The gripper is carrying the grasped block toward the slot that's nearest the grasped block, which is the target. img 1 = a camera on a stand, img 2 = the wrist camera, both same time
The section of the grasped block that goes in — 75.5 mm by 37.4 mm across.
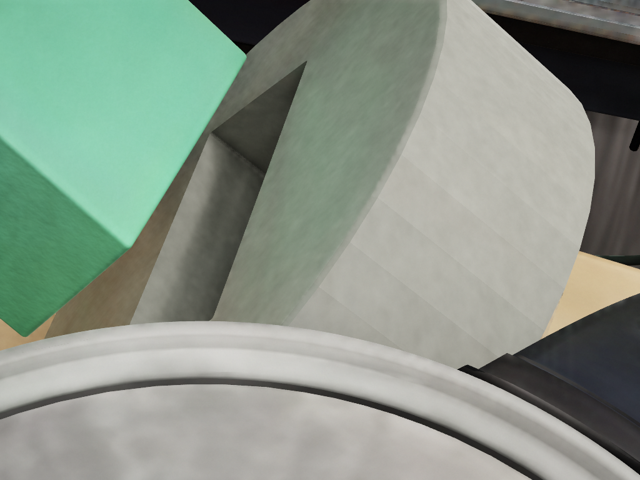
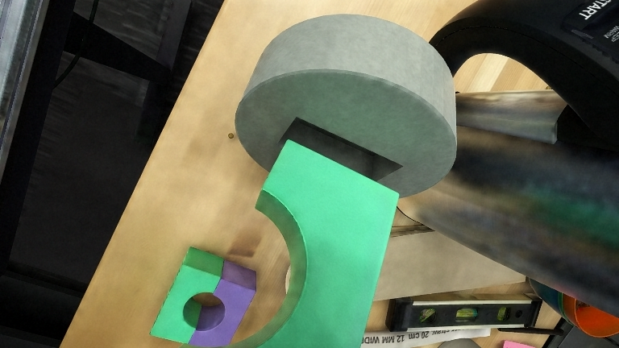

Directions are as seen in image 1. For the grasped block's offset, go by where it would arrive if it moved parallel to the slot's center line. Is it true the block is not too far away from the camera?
No

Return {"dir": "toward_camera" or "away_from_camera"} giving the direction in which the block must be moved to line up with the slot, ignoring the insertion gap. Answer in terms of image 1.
{"dir": "toward_camera"}

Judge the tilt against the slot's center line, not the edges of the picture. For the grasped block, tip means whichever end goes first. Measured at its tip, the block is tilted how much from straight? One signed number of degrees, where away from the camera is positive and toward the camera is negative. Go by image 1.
-7°

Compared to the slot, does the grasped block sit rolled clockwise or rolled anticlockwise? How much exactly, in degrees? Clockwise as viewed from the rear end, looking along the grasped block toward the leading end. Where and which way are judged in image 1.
8° anticlockwise

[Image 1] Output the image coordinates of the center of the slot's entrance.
(211, 214)

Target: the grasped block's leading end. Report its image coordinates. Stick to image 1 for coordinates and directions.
(145, 190)

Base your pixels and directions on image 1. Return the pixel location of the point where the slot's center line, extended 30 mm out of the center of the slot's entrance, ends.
(99, 130)

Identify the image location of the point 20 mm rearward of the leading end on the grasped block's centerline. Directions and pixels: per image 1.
(73, 126)

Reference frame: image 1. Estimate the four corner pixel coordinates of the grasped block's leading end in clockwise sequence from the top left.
(156, 145), (251, 56), (131, 249), (24, 342)

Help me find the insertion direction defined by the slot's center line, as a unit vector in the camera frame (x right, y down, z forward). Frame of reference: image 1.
[0.74, 0.57, 0.37]

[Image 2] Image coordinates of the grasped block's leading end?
(334, 177)

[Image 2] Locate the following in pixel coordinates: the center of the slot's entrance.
(337, 155)

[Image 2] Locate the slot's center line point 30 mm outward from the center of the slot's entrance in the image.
(329, 196)

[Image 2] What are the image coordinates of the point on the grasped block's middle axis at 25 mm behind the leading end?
(321, 210)

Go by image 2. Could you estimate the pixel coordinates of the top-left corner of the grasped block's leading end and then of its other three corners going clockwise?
(287, 137), (400, 193), (372, 210), (277, 164)

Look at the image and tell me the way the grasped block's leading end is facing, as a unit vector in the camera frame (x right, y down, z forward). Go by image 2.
[0.36, -0.81, 0.47]

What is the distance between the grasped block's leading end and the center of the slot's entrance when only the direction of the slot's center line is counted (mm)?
14.4

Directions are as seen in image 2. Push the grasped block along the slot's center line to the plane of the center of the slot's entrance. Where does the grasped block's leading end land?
(338, 159)

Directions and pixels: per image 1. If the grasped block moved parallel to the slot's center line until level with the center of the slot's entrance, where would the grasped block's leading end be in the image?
(197, 228)

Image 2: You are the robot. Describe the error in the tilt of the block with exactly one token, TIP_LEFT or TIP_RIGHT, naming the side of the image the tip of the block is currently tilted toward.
TIP_RIGHT

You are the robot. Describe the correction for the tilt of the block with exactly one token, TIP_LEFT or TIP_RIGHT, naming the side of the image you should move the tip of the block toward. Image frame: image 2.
TIP_LEFT
